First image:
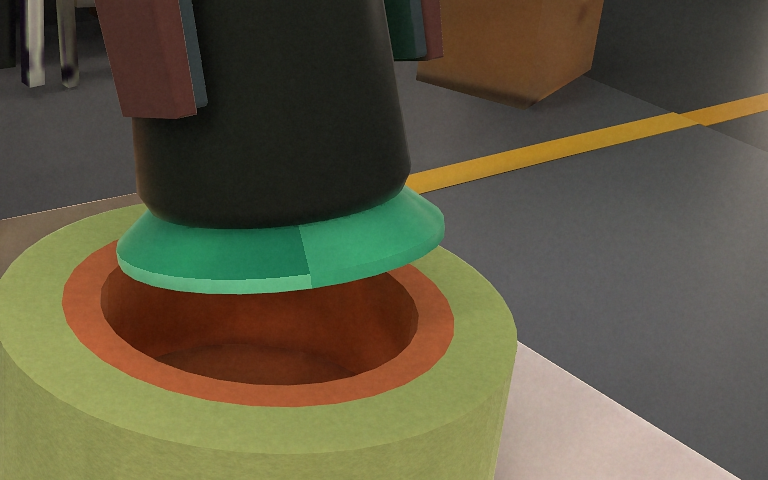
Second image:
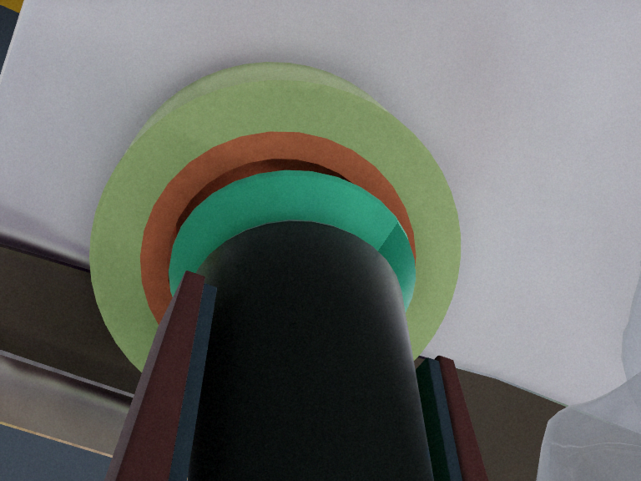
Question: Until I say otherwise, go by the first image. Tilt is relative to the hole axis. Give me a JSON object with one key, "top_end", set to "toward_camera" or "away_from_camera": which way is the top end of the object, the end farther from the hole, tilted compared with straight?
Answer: {"top_end": "away_from_camera"}
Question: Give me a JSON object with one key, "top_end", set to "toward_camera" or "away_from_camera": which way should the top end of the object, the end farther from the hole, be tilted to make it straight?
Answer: {"top_end": "toward_camera"}
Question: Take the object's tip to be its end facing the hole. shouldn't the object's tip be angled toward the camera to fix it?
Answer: no
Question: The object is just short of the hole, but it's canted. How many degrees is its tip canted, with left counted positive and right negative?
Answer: -10°
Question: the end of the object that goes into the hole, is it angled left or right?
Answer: right
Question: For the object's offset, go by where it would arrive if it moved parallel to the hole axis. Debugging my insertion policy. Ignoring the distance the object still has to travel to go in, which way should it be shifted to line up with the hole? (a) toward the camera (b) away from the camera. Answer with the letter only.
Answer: b
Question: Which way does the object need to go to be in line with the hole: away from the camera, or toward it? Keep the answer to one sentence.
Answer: It needs to go away from the camera.
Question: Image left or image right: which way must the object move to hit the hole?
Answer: Image left
